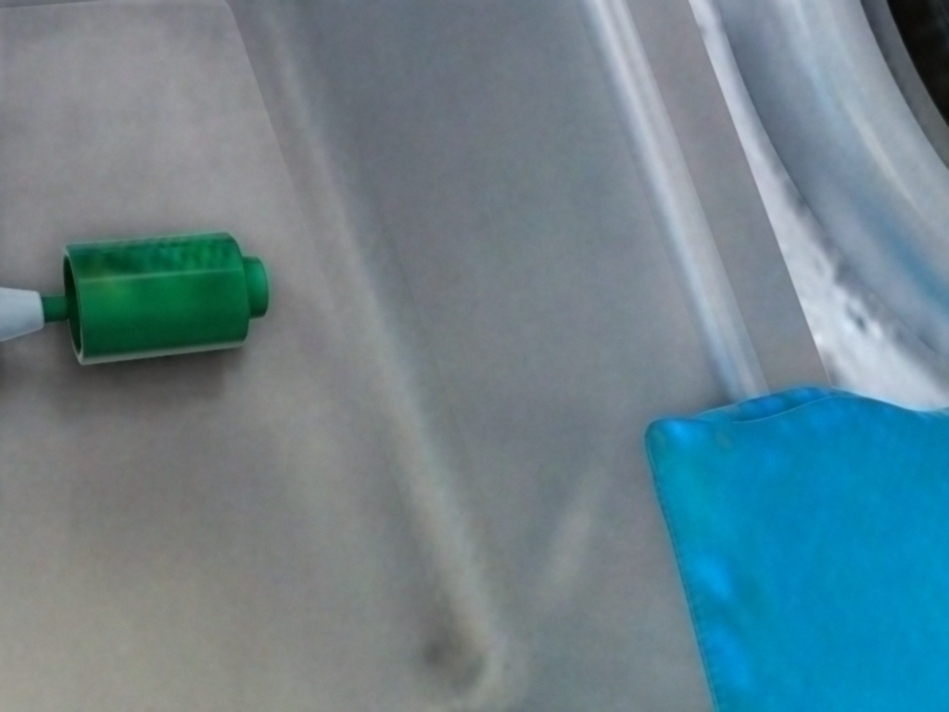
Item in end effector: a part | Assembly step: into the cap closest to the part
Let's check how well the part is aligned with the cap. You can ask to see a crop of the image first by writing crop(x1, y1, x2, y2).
crop(0, 210, 190, 400)
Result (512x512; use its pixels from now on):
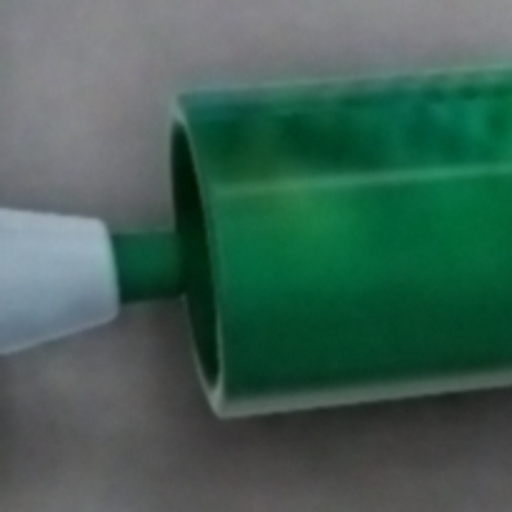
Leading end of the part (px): (185, 262)
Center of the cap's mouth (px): (193, 255)
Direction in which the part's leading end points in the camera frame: [0.87, -0.13, 0.48]
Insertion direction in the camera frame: [0.87, -0.13, 0.47]
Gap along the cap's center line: 0.7 mm
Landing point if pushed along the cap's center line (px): (199, 260)
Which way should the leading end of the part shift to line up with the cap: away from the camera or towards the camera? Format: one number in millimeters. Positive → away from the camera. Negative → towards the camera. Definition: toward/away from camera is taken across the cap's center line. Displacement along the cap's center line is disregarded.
2.1
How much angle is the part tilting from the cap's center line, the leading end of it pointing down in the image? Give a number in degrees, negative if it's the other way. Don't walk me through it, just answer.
0
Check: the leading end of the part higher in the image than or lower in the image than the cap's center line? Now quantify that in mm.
Lower, 0.3 mm
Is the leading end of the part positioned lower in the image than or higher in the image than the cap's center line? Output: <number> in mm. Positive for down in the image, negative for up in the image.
0.3
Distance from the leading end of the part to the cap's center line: 2.1 mm
